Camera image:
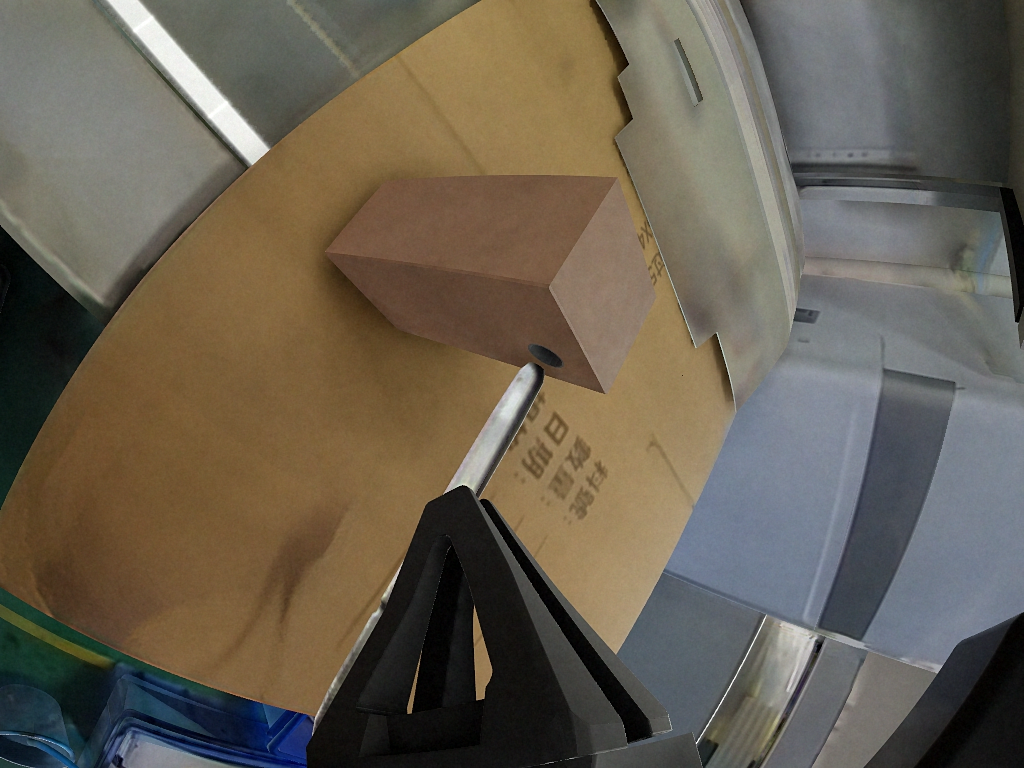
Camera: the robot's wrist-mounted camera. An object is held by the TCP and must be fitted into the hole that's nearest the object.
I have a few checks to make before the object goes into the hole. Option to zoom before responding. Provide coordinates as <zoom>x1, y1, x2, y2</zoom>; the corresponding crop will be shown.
<zoom>480, 330, 600, 450</zoom>
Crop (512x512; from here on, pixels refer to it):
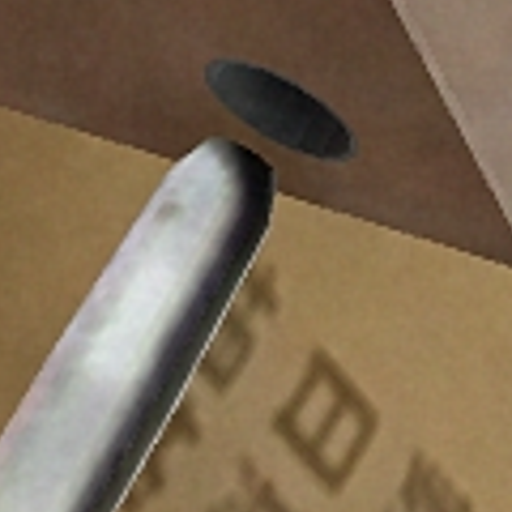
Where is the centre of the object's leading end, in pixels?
(244, 156)
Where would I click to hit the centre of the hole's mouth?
(280, 111)
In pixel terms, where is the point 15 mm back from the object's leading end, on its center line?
(142, 330)
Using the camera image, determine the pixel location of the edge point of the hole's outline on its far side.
(266, 135)
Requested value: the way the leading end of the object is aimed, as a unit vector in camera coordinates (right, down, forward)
[0.49, -0.82, 0.30]
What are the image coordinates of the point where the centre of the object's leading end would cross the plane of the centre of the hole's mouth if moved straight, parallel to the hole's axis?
(254, 138)
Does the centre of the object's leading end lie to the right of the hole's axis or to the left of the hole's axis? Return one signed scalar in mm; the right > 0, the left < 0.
-0.6
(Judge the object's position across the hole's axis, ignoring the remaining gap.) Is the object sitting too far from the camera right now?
Yes
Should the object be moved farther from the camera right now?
No
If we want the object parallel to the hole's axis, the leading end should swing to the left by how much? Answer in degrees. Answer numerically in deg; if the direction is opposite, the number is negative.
0
